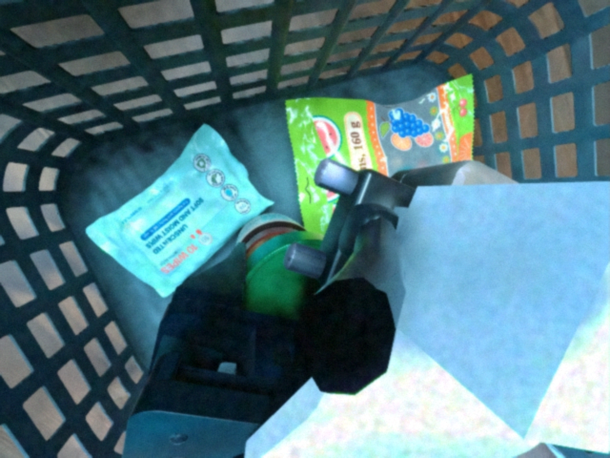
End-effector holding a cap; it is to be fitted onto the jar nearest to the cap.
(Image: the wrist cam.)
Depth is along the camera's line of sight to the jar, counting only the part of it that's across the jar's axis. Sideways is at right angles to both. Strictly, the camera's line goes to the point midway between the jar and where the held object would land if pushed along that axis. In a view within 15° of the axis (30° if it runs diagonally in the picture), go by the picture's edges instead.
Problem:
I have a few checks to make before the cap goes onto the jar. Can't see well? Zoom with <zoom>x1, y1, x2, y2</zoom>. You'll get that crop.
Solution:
<zoom>170, 190, 410, 430</zoom>
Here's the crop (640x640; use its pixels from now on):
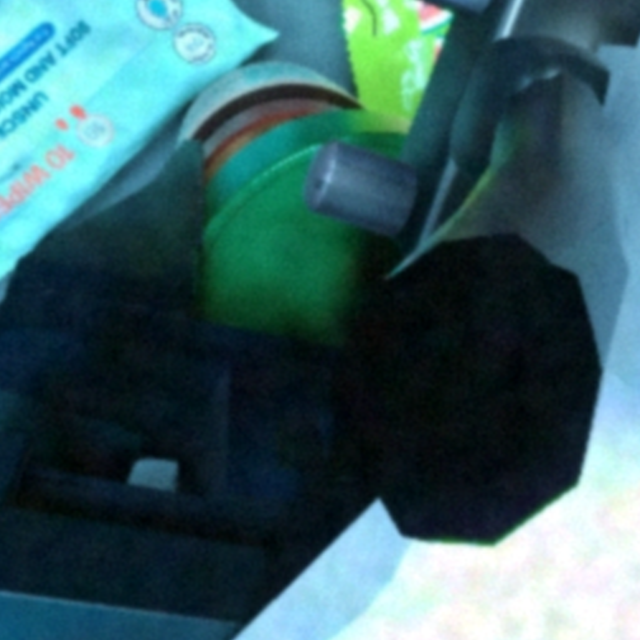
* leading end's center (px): (346, 273)
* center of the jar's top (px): (302, 226)
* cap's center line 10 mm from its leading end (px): (357, 294)
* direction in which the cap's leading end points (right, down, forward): [-0.23, -0.16, 0.96]
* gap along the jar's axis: 35.2 mm
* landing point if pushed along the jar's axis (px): (317, 216)
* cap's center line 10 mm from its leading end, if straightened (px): (357, 295)

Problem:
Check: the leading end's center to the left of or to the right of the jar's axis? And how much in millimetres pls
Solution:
right, 4.4 mm

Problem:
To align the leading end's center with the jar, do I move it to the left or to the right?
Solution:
left

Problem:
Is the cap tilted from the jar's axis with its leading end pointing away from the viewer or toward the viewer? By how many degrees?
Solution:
away, 1°

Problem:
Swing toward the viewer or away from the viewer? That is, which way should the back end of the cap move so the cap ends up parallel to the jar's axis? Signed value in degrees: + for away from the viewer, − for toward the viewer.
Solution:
1
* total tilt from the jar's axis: 1°
